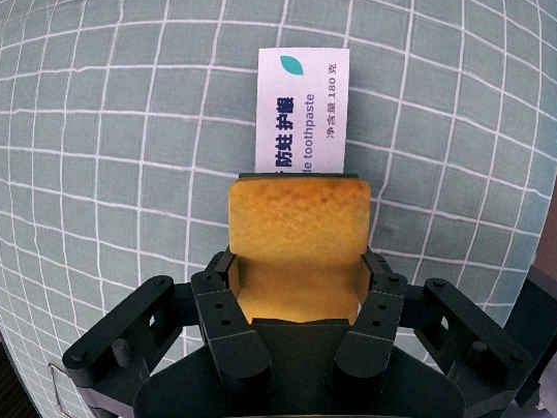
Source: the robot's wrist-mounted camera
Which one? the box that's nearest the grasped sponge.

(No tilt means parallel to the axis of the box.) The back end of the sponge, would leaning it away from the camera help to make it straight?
No

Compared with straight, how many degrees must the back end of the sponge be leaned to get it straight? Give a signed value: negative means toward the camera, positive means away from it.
-3°

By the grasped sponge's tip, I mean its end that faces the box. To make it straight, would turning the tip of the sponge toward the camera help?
No

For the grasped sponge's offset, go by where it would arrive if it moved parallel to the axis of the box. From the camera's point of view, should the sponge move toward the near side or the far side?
Toward the near side.

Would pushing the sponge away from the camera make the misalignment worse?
Yes

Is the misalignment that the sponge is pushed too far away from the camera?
Yes
